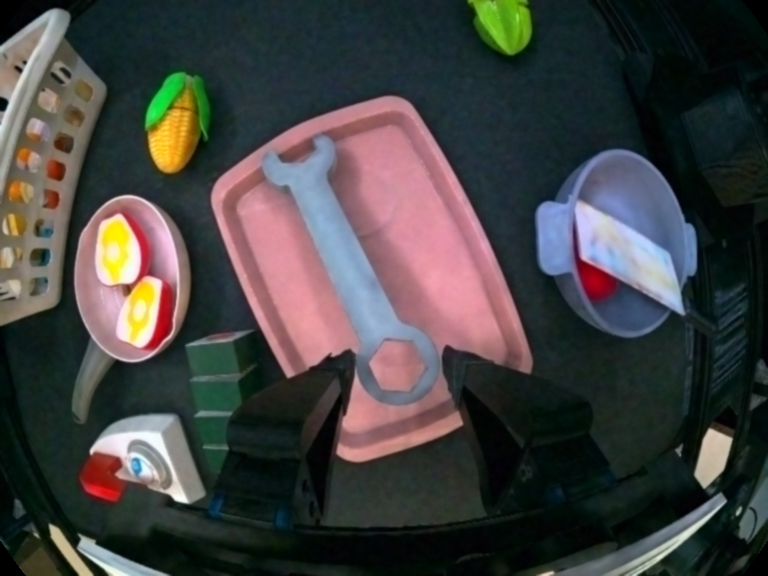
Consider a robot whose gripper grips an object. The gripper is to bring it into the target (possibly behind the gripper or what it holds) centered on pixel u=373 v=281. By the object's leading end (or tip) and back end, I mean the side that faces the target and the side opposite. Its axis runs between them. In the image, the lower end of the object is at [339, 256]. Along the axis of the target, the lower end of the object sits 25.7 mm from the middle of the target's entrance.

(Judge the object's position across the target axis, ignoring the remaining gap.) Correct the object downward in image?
Yes
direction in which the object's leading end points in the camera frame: [-0.04, 0.29, 0.96]
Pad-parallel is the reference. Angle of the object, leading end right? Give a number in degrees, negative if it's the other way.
-1
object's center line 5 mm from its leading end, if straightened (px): [338, 256]
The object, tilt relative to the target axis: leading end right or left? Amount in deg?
left, 1 degree
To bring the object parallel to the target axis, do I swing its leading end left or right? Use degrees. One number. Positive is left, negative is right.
-1
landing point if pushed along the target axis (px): [344, 259]
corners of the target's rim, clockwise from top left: [214, 192], [402, 100], [531, 370], [347, 459]
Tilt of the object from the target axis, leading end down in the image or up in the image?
down
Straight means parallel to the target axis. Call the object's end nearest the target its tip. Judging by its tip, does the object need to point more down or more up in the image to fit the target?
up
